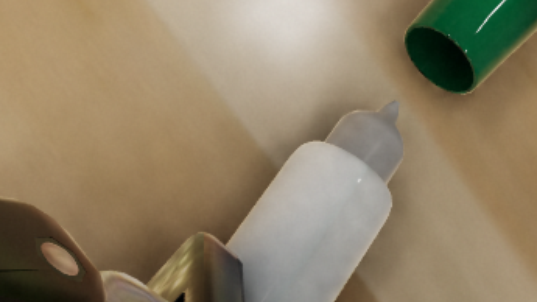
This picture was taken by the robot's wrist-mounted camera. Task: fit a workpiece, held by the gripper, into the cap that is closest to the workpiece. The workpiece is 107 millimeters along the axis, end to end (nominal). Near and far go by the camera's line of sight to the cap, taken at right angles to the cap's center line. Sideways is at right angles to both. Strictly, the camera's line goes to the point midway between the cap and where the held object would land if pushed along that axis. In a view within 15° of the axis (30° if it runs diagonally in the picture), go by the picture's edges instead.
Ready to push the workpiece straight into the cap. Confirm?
Not yet. Tilt the workpiece's rear end 8 deg to the left, pivoting on its leading end. Shift the workpiece 1.7 mm nearer to the camera. Then guide it straight in.
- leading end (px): [396, 102]
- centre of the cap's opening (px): [439, 59]
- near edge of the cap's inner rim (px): [455, 43]
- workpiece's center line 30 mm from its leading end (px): [294, 252]
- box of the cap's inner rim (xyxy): [406, 27, 473, 91]
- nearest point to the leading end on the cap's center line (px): [401, 100]
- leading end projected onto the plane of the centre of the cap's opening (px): [434, 62]
